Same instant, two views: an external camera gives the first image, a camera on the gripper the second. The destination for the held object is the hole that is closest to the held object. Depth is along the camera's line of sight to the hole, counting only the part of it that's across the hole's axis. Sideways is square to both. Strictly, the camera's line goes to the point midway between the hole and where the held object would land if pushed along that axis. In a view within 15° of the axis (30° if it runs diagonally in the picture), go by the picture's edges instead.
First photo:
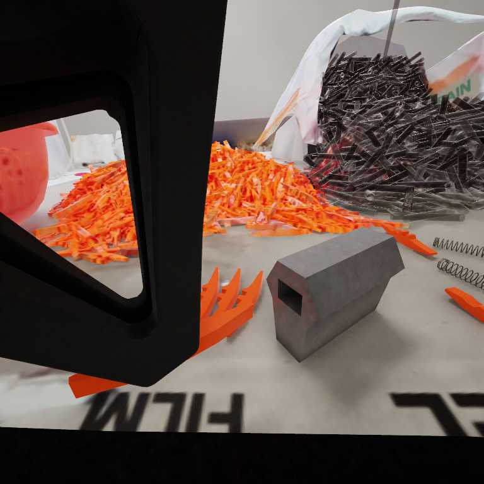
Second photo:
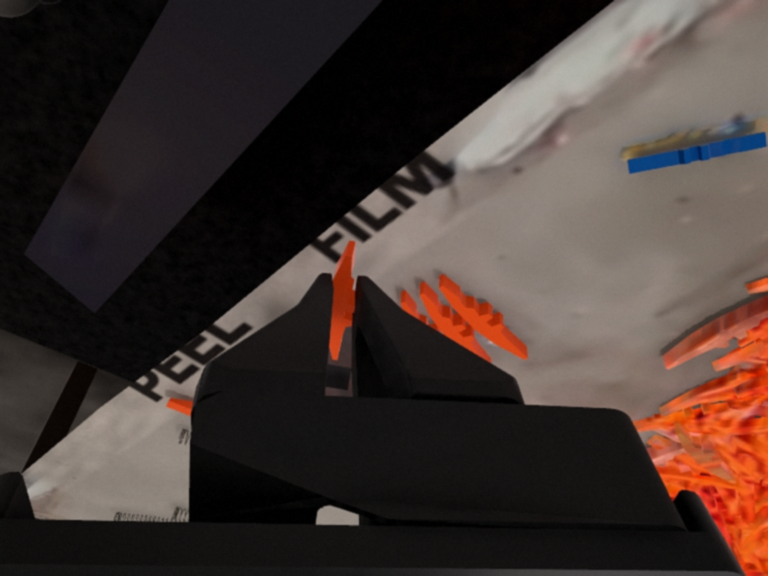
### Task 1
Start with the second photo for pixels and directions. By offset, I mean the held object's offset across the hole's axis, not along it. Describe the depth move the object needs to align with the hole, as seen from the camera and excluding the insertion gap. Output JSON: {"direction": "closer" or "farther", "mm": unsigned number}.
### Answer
{"direction": "farther", "mm": 2.0}

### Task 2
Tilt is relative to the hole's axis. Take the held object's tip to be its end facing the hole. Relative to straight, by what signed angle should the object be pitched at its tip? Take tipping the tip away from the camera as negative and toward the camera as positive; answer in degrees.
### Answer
+4°

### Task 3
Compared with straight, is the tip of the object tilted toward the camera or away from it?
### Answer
The tip is tilted 4° away from the camera.

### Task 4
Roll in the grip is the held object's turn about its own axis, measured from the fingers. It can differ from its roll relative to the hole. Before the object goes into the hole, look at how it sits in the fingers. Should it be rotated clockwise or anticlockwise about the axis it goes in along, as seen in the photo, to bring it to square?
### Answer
It should be rotated anticlockwise.

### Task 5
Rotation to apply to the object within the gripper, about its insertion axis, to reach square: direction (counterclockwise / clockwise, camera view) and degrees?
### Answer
counterclockwise, 10°
